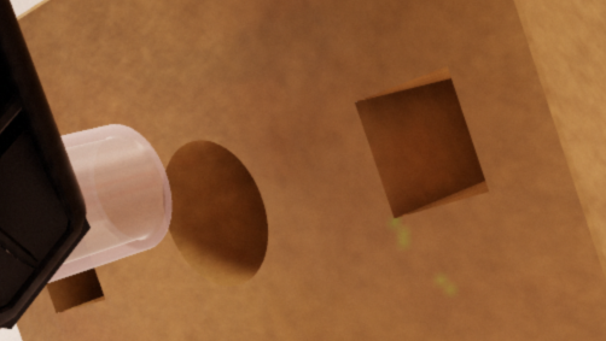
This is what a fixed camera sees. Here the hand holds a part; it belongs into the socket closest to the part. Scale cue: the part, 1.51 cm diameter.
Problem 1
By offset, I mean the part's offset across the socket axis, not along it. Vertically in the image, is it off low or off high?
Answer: High
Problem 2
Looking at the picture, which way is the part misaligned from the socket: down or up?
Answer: Up
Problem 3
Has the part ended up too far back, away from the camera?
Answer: No
